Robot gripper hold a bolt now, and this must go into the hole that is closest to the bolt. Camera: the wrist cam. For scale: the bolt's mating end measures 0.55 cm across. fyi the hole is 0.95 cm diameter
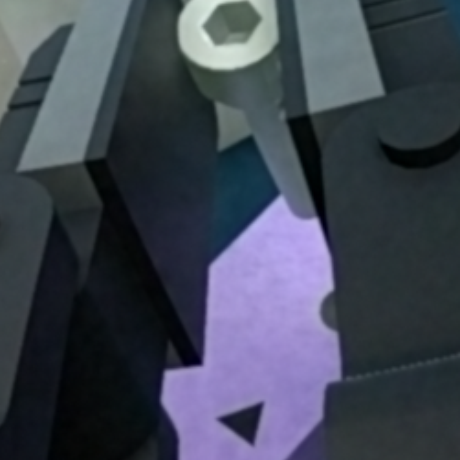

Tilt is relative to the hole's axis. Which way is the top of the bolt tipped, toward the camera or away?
toward
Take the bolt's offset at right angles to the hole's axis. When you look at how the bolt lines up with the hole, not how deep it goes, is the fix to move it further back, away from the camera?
Yes
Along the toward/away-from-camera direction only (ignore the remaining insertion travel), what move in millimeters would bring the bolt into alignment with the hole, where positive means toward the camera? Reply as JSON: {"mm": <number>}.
{"mm": -2.1}
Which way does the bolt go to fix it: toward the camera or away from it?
Away from the camera, 2.1 mm.
